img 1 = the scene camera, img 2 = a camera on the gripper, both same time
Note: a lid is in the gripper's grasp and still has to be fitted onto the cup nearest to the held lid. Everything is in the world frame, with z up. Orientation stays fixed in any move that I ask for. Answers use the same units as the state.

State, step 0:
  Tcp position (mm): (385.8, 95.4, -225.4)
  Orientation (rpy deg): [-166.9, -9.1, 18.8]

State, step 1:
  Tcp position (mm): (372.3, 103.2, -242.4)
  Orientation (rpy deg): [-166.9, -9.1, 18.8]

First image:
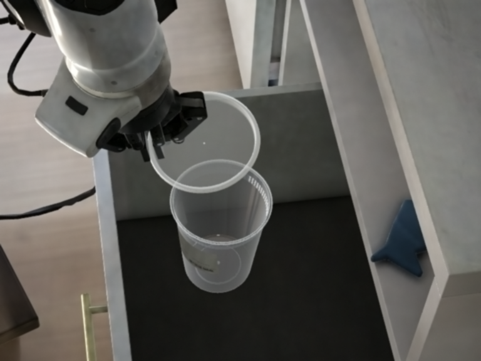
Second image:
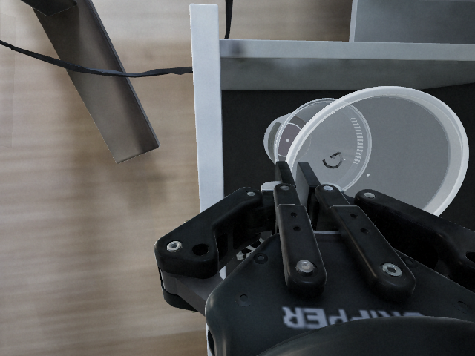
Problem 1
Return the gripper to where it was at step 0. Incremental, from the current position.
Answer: (13.5, -7.8, 17.0)
